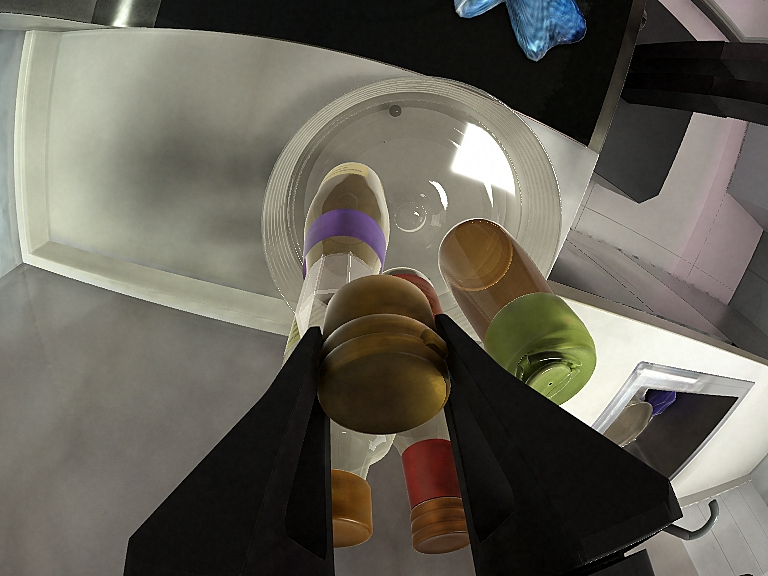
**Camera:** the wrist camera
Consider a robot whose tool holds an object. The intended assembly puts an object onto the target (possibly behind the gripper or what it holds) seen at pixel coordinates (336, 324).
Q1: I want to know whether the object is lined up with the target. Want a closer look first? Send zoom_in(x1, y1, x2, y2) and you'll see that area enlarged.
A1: zoom_in(220, 160, 520, 460)
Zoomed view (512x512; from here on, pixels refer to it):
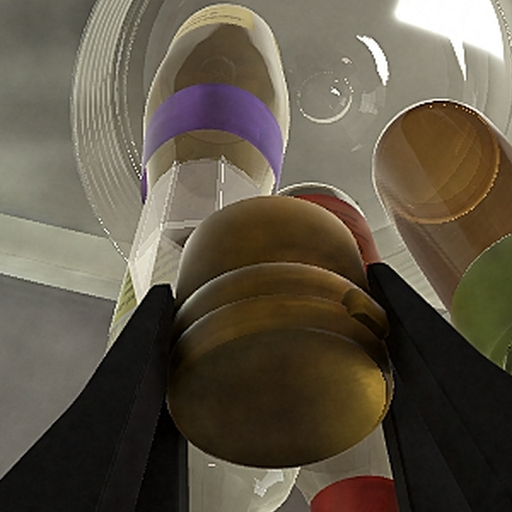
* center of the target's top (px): (199, 280)
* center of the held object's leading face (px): (270, 272)
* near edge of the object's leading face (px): (275, 192)
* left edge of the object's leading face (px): (179, 271)
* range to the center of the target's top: 12.1 cm
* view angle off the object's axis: 37°
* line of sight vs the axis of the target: 34°
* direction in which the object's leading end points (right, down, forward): [-0.06, -0.53, 0.85]
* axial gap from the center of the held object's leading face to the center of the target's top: 3.6 mm
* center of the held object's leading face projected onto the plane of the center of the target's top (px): (269, 262)
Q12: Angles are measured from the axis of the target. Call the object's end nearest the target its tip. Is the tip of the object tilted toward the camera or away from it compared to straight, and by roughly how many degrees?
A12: Toward the camera, 4°
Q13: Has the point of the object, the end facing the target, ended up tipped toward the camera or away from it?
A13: Toward the camera
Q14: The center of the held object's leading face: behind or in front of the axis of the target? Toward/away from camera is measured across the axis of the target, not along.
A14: in front
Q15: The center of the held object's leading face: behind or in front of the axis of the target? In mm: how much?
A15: 4.5 mm in front
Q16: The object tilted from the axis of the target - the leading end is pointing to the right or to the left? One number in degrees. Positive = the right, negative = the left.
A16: 0
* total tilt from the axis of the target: 4°
